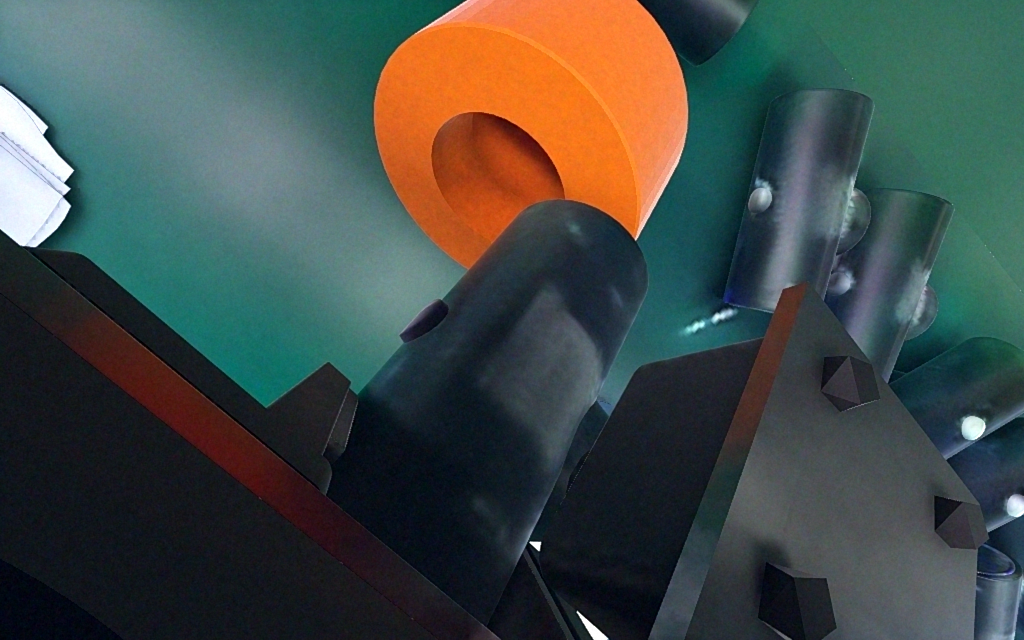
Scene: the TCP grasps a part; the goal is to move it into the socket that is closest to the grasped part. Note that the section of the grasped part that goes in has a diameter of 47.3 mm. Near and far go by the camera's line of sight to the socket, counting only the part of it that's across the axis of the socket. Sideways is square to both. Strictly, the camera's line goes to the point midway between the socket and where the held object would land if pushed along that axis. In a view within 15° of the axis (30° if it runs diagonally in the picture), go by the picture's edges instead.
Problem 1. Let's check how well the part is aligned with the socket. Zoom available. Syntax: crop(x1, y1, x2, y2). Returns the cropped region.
crop(190, 20, 790, 620)
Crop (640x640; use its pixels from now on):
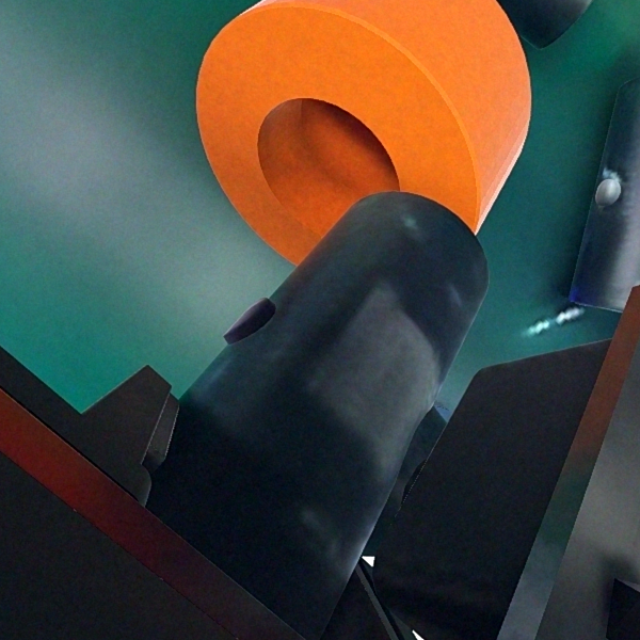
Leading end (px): (410, 261)
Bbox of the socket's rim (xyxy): [257, 98, 400, 242]
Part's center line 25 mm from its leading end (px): (374, 315)
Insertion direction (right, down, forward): [0.47, -0.69, 0.55]
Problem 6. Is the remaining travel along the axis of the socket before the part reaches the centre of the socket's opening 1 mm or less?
No
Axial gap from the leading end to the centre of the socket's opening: 17.4 mm
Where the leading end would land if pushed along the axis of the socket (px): (433, 225)
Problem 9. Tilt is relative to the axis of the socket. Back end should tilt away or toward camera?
away
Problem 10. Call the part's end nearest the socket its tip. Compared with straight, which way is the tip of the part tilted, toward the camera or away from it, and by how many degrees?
Away from the camera, 4°
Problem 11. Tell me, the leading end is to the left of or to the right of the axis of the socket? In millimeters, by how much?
36.3 mm right
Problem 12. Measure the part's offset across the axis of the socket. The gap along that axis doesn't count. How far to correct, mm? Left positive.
36.3 mm
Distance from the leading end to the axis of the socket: 38.4 mm
